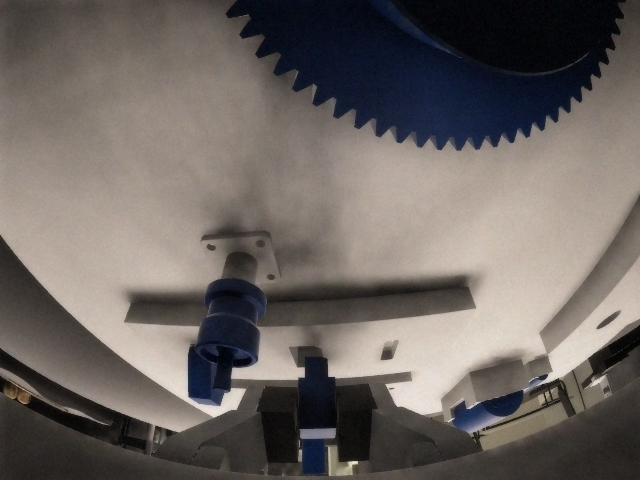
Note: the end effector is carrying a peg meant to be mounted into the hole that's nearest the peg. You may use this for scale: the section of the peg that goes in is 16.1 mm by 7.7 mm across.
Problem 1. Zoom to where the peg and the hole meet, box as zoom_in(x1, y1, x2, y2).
zoom_in(260, 320, 410, 470)
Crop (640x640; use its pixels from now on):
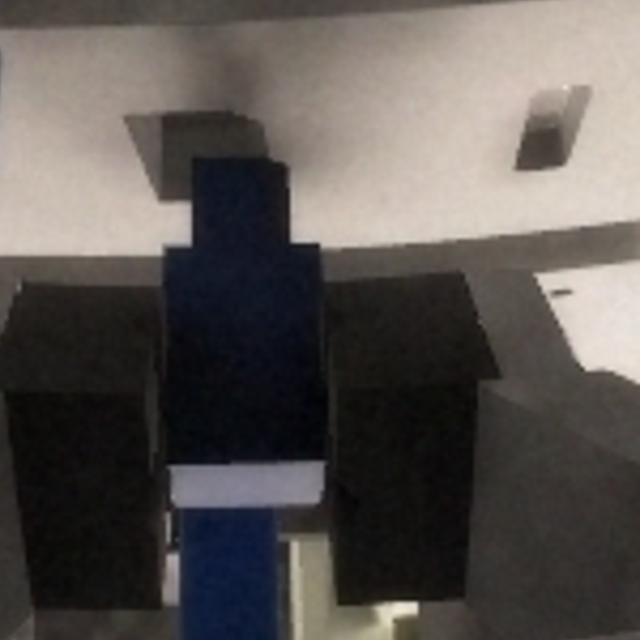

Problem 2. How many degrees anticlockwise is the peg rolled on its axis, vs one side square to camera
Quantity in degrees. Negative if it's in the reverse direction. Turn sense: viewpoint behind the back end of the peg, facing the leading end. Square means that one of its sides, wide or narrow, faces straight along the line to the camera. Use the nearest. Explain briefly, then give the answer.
Across its leading end, its midline runs from x=194, y=195 to x=286, y=193
Square to the camera, that would run from x=194, y=195 to x=286, y=193
So it's rolled about 0°
Final answer: 0

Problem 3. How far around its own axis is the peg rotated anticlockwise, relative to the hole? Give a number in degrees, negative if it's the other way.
-5

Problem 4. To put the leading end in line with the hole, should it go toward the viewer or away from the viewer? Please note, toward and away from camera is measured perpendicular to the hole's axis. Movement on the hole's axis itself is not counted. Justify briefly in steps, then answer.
Leading end at x=240, y=194, hole at x=205, y=161
Gap along the axis ≈ 2.0 mm
Pushed straight in, it lands at x=240, y=173
Its miss has a component of 12.2 px away from the viewer
Scale that way ≈ 4.39 px/mm
Offset = 12.2 / 4.39 = 2.8 mm
Final answer: toward

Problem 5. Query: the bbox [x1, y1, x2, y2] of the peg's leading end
[192, 155, 288, 229]

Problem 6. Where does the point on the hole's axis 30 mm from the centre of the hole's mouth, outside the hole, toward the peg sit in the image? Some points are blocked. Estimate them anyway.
x=205, y=517

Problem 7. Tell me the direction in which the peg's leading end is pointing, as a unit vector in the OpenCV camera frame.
[-0.02, -0.68, 0.73]
